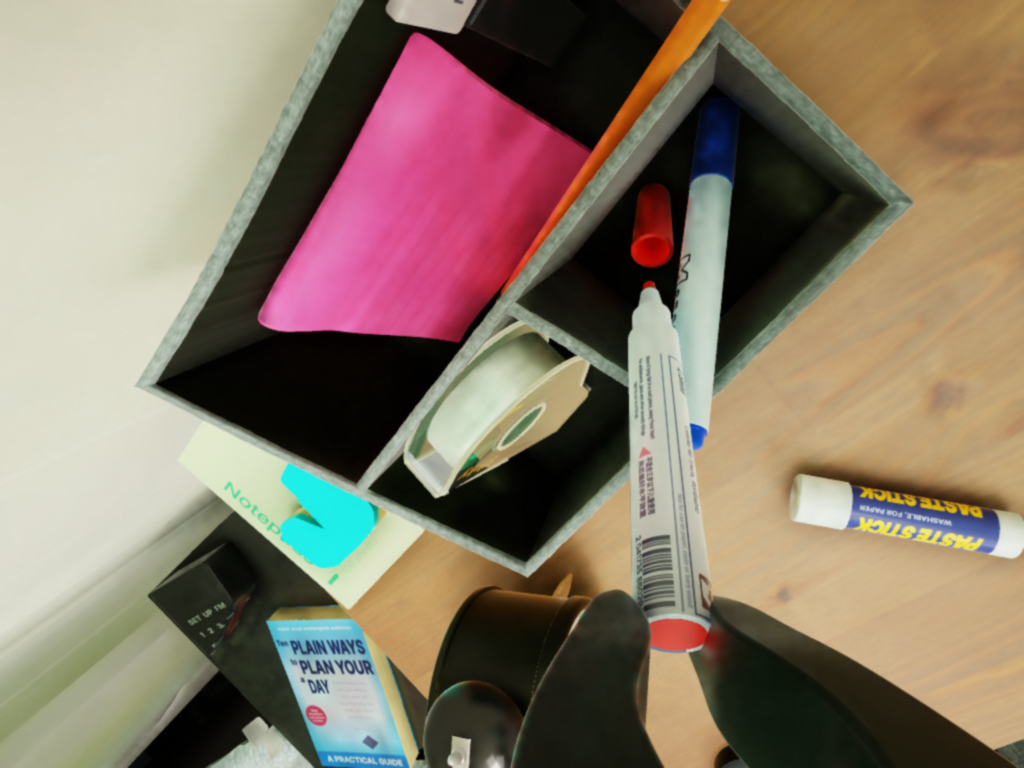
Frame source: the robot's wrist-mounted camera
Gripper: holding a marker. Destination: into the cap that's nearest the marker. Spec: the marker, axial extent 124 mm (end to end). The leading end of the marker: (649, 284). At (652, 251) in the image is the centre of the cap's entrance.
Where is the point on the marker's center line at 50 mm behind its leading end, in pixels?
(656, 385)

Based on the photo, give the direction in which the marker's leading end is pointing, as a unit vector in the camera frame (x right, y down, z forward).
[0.11, -0.68, 0.72]

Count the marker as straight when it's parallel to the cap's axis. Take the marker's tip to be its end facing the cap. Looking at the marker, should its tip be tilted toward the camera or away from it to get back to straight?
toward

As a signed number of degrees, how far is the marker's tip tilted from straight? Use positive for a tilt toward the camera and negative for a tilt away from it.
-5°

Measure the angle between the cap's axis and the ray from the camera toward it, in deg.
37°

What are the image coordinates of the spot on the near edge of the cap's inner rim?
(652, 237)

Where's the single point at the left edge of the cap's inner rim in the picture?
(634, 251)

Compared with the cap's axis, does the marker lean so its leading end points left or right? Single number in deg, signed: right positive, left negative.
-4

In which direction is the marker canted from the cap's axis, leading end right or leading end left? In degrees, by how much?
left, 4°

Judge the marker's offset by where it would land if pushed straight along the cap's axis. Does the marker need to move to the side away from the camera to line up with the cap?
Yes

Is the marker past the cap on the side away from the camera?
No
